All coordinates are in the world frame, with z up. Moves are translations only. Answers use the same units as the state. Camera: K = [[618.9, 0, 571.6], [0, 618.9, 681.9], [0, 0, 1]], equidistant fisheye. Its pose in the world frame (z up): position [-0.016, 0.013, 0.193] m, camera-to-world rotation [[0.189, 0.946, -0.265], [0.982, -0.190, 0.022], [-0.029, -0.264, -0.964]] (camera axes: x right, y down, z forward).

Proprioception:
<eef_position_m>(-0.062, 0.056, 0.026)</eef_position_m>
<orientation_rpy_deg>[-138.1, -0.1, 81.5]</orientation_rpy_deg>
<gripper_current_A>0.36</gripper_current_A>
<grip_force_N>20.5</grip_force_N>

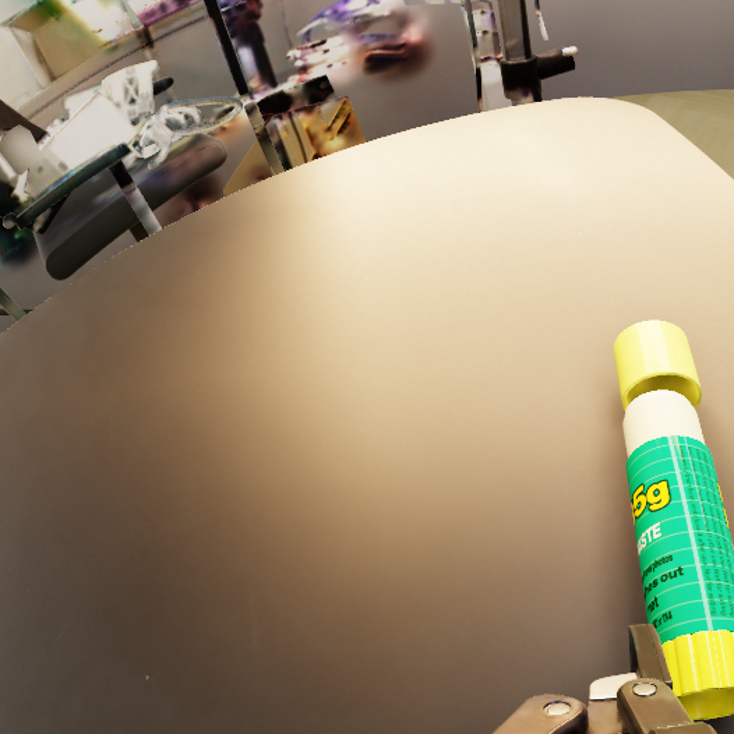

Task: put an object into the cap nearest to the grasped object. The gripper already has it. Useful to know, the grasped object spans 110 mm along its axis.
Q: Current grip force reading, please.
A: 20.5 N

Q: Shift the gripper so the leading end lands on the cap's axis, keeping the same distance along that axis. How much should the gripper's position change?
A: (0.000, 0.003, -0.002)
